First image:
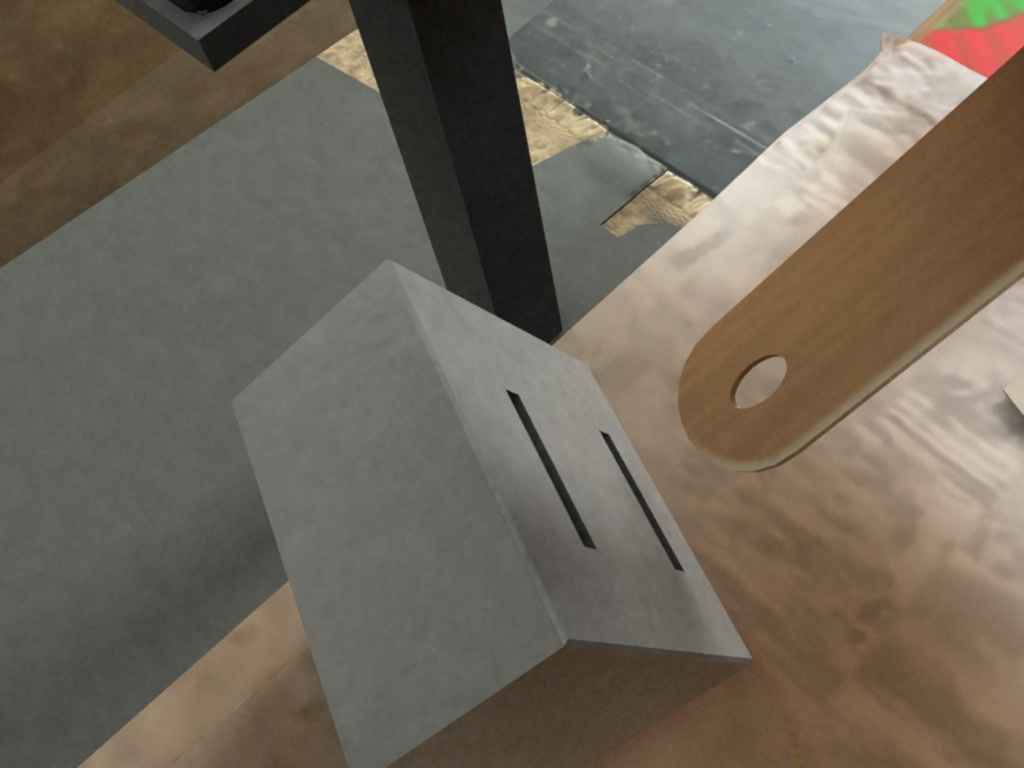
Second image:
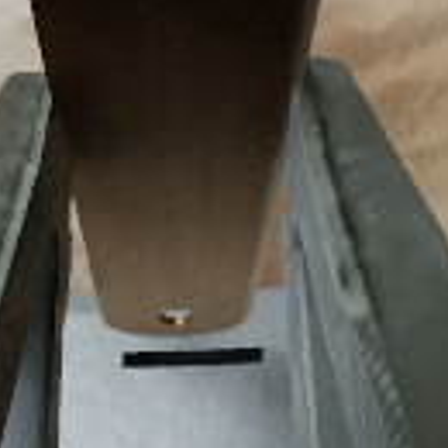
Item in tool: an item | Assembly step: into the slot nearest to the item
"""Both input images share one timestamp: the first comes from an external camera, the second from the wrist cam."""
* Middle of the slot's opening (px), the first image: (640, 498)
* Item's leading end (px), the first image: (691, 440)
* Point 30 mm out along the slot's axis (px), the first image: (813, 373)
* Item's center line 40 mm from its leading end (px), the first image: (921, 246)
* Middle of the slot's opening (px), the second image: (193, 358)
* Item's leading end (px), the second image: (176, 333)
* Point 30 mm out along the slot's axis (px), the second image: (198, 290)
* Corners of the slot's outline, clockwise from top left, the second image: (122, 352), (264, 346), (265, 362), (122, 368)
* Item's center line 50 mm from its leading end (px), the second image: (176, 236)
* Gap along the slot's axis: 10.7 mm
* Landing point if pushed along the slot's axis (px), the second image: (176, 355)
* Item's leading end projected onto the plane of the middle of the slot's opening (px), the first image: (633, 482)
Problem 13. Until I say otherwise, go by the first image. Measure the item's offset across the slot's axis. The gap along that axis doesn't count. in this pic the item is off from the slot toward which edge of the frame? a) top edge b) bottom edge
a
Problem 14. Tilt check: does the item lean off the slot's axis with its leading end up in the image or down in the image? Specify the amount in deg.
Down, 3.8°
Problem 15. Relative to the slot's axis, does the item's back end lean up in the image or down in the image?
Up
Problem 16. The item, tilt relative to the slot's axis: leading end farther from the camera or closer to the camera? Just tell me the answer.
Farther
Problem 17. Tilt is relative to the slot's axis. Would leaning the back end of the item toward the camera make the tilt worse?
Yes
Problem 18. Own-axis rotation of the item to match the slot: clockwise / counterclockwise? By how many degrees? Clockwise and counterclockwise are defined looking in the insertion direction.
Counterclockwise, 0.6°
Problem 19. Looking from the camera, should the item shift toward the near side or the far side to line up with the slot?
Near side
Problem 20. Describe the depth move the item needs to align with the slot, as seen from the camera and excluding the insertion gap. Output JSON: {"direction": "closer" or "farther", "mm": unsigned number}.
{"direction": "closer", "mm": 1.8}
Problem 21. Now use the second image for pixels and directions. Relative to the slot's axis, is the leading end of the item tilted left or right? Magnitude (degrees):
Right, 0.2°
